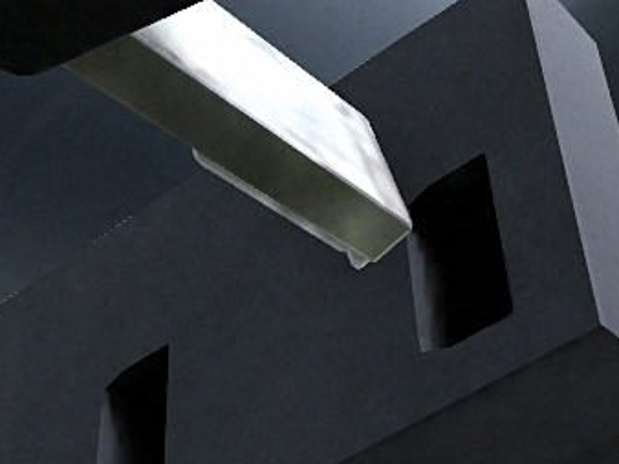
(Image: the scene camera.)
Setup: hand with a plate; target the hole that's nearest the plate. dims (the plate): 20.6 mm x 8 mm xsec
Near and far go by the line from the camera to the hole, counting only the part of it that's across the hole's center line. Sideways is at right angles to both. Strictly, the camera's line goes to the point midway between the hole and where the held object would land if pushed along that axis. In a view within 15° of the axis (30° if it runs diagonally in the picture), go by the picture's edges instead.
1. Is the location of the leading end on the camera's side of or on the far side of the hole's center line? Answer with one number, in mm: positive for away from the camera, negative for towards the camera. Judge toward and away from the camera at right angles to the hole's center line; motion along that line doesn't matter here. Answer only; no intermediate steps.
-6
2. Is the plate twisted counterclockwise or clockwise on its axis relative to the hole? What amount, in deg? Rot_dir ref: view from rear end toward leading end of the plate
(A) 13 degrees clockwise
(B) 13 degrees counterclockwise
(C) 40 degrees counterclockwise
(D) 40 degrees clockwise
B
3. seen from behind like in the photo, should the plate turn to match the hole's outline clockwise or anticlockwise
clockwise
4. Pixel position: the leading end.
(364, 193)
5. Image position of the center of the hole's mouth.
(454, 253)
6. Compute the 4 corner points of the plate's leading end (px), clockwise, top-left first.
(318, 161), (367, 116), (416, 230), (361, 278)
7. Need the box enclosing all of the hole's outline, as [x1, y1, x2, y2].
[405, 155, 512, 350]
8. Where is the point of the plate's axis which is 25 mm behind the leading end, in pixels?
(179, 65)
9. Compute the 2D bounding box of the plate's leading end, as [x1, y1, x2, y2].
[318, 116, 416, 278]
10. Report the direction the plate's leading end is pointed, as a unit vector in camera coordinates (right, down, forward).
[0.53, 0.41, 0.74]
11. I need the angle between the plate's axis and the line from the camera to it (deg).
55 degrees
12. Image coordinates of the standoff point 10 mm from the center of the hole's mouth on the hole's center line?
(402, 214)
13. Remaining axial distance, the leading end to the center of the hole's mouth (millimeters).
21 mm
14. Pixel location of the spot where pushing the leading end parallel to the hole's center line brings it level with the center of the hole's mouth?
(478, 278)
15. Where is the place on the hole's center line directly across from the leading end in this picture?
(340, 169)
